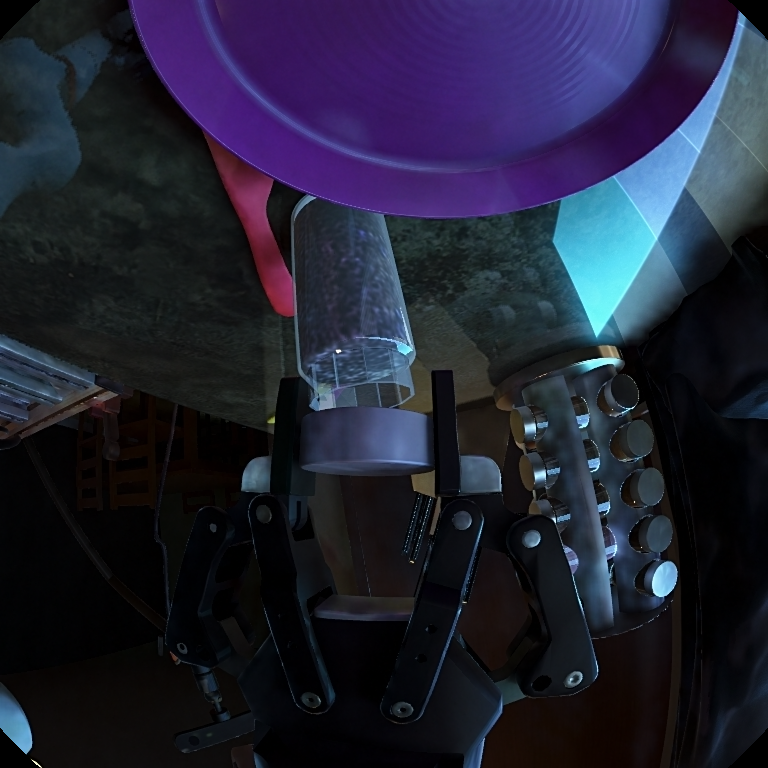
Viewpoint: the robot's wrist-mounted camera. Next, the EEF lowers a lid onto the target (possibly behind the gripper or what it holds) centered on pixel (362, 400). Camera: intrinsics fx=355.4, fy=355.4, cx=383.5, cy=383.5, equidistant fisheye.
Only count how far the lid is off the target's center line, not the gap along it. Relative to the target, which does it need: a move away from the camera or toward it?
away
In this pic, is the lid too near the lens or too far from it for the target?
Too near
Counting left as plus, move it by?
0.7 mm
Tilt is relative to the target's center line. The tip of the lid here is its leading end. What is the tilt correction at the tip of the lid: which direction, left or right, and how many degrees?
Left, 10°
